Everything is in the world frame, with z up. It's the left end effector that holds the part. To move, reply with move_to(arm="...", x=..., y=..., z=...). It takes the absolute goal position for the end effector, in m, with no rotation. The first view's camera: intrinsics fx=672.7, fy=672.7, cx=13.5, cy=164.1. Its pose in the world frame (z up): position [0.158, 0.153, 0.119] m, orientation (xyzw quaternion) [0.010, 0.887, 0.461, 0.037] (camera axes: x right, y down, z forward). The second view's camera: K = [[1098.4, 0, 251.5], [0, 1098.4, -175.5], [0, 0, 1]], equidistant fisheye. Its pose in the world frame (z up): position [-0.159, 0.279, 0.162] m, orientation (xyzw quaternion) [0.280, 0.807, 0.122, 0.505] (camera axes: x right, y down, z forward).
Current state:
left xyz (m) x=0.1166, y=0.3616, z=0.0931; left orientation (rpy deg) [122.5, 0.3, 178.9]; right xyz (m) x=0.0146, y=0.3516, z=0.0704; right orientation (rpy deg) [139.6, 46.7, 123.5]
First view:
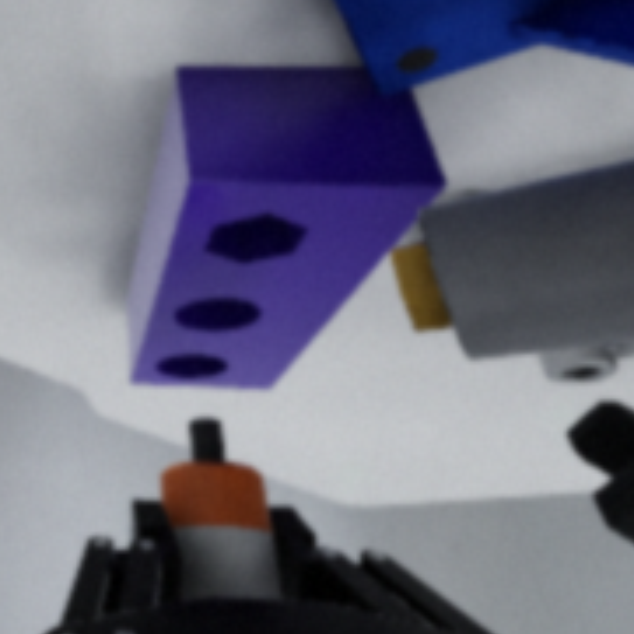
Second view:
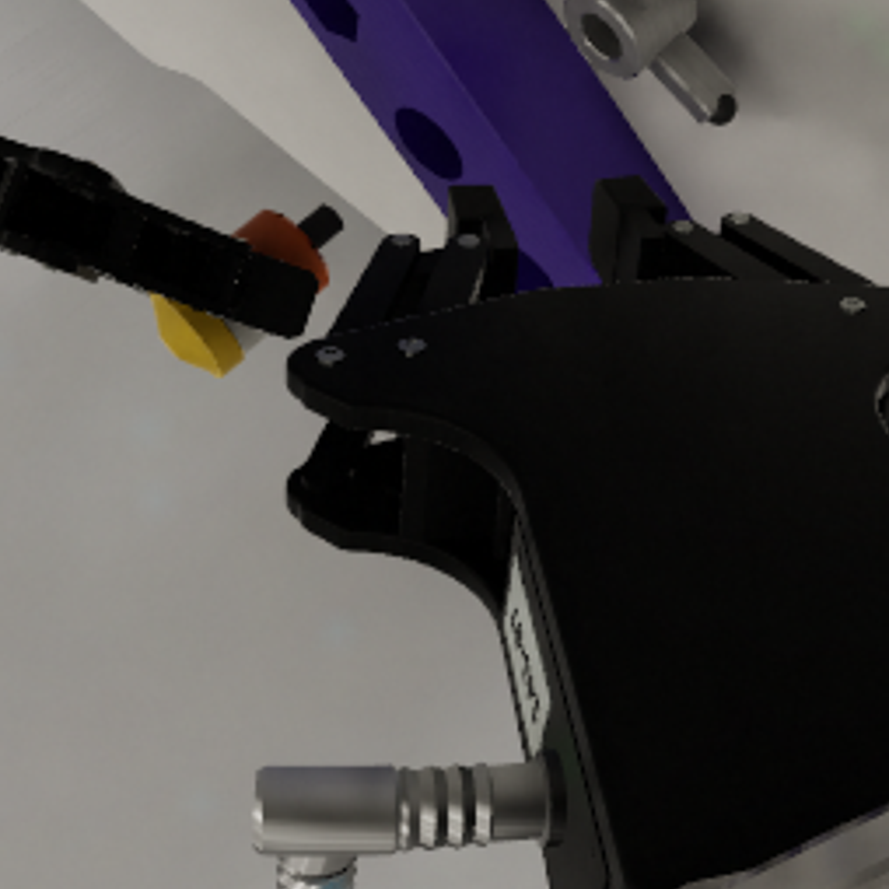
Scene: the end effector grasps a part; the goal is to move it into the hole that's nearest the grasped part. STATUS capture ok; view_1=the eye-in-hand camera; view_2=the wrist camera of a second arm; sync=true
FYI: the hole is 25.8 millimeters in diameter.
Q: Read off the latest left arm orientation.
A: [122.5, 0.3, 178.9]

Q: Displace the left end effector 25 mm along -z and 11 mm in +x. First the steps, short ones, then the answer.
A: Now at x=0.1166, y=0.3616, z=0.0931
Move by x=0.0110, y=0.0000, z=-0.0250
x: 0.1166 + 0.0110 = 0.1276
y: 0.3616 + 0.0000 = 0.3616
z: 0.0931 - 0.0250 = 0.0681
Answer: move_to(arm="left", x=0.1276, y=0.3616, z=0.0681)
